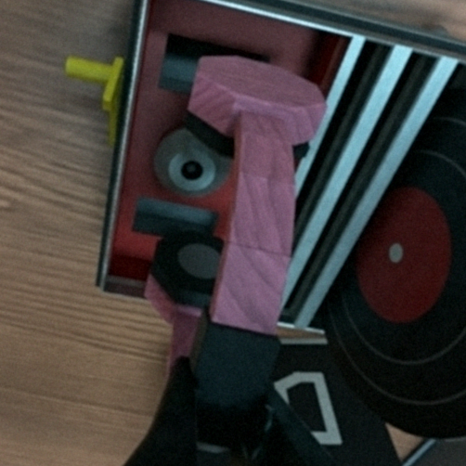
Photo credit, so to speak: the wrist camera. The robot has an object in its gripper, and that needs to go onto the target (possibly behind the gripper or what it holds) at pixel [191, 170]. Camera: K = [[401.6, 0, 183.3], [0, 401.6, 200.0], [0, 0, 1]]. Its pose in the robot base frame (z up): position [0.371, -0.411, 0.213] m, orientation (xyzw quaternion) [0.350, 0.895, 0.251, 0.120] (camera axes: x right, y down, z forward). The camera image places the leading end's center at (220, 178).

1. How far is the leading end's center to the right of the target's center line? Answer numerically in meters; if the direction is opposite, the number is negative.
+0.0135
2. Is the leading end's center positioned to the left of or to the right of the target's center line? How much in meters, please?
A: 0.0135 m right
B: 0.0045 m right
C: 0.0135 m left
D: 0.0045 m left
A
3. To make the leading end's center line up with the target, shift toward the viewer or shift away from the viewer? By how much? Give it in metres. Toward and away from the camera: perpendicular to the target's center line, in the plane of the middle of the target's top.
0.0000 m
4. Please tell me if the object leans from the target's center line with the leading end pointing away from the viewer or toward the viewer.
Toward
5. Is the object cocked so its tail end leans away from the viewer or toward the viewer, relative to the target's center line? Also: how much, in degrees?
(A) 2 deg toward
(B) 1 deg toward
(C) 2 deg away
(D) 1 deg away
C
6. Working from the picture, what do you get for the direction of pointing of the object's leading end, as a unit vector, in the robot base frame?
[-0.06, 0.01, -1.00]
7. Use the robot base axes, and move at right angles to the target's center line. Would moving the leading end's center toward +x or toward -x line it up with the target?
+x
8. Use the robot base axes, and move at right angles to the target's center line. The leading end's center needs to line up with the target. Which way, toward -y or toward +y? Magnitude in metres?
-y, 0.0088 m
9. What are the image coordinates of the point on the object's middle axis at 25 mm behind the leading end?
(219, 209)
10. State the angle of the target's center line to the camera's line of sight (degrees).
28 deg
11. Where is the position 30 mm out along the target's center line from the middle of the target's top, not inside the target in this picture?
(190, 204)
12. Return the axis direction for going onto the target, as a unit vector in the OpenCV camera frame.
[0.04, -0.53, 0.85]
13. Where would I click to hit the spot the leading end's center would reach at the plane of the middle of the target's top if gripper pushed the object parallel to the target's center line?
(220, 170)
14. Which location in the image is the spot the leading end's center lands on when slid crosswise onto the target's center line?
(191, 178)
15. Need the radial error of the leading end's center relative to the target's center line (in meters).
0.0135 m
